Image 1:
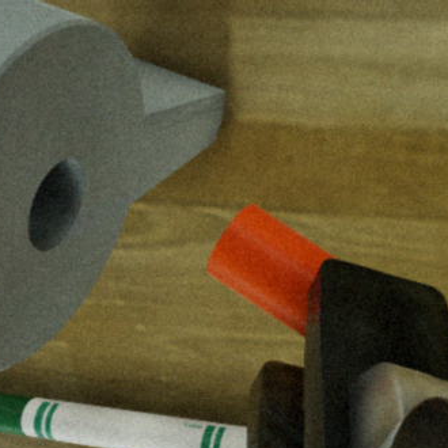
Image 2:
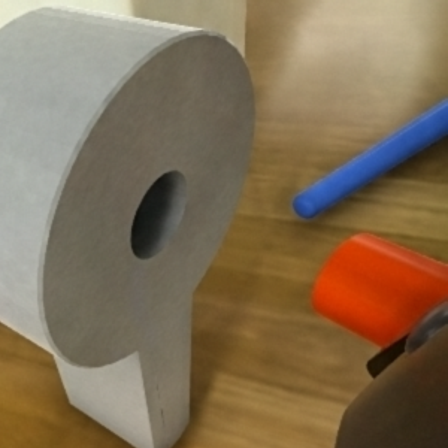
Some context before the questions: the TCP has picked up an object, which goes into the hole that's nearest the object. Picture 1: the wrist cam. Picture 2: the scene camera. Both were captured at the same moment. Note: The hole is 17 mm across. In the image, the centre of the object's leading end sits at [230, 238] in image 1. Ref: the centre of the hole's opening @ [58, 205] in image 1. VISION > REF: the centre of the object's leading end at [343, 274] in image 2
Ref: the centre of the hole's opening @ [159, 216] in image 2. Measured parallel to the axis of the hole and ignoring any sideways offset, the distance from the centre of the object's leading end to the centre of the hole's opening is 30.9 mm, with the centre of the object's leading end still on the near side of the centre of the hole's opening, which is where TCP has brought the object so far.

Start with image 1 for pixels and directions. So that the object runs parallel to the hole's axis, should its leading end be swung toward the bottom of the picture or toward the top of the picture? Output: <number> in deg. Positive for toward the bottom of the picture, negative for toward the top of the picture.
12.6

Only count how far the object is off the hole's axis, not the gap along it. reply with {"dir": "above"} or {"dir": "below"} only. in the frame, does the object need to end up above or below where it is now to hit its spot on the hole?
{"dir": "below"}

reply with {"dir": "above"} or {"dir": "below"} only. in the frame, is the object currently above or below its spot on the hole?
{"dir": "above"}
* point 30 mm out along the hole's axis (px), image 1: [215, 265]
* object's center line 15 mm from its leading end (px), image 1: [302, 285]
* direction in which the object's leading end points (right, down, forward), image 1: [-0.83, -0.55, 0.05]
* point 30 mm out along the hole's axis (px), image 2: [324, 280]
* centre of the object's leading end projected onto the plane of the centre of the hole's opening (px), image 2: [175, 211]
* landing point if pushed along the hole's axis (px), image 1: [68, 177]

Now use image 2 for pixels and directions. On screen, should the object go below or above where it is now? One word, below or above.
below

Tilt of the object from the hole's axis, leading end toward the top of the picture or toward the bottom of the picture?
up
